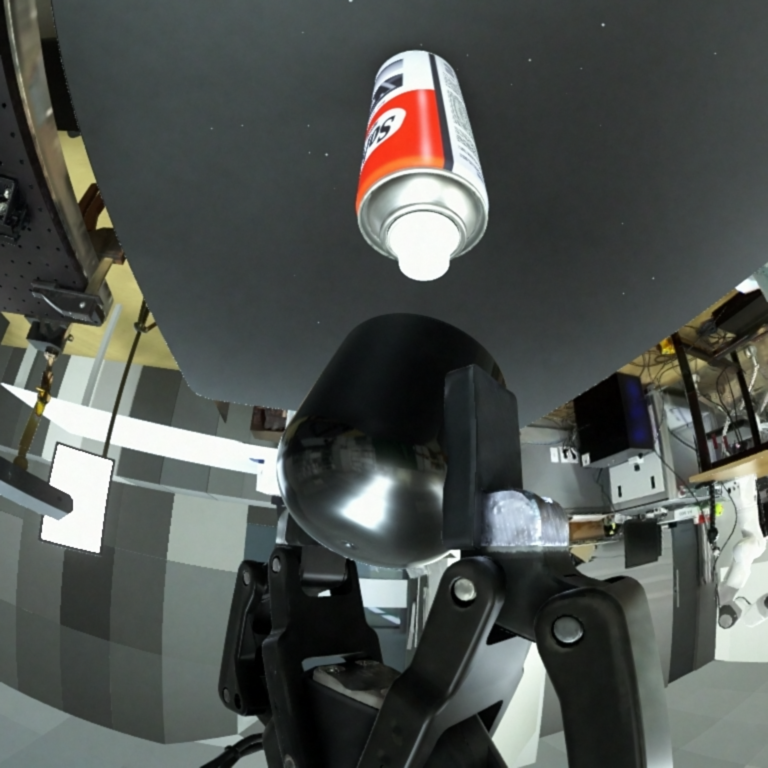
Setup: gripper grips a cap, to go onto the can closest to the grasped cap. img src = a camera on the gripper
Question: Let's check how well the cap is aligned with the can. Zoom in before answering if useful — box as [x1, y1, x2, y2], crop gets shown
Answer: [210, 140, 670, 600]
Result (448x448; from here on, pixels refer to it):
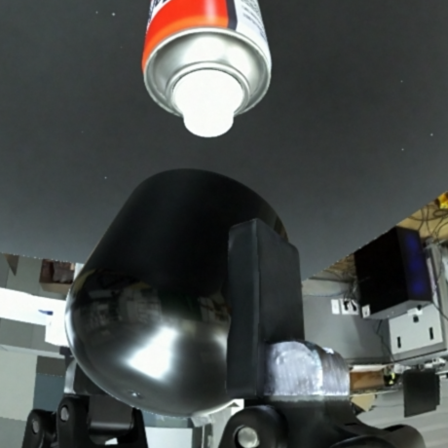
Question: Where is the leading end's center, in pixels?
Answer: [203, 241]
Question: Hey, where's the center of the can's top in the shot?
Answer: [208, 122]
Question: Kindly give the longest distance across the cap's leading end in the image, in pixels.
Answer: 171
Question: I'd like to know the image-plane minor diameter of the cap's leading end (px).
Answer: 120
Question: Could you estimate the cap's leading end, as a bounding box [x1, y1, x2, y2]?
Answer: [125, 167, 289, 297]
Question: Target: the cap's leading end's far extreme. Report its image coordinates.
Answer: [195, 292]
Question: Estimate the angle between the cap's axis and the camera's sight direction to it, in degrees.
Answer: 47
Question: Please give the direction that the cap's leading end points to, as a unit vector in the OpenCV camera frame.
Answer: [0.35, -0.66, 0.66]
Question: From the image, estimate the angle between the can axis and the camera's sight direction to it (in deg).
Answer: 48
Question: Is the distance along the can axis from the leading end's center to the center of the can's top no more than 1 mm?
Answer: No
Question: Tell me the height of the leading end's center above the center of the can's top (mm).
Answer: 45.2
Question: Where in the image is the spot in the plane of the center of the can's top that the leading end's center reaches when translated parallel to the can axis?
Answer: [203, 128]
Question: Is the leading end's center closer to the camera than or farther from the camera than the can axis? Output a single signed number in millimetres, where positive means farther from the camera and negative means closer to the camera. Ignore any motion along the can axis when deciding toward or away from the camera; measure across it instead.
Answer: +3.1
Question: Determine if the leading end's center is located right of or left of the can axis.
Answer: Left
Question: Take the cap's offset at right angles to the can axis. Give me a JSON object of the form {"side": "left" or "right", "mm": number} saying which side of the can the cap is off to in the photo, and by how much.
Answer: {"side": "left", "mm": 1.9}
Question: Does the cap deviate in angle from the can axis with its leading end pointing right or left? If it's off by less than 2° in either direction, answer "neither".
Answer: Right
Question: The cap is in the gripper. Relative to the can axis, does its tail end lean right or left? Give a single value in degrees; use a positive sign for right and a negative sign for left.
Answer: -16
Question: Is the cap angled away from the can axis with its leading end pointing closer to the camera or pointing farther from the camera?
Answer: Farther
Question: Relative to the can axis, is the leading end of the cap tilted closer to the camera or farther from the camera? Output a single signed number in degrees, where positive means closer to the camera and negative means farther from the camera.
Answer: -22
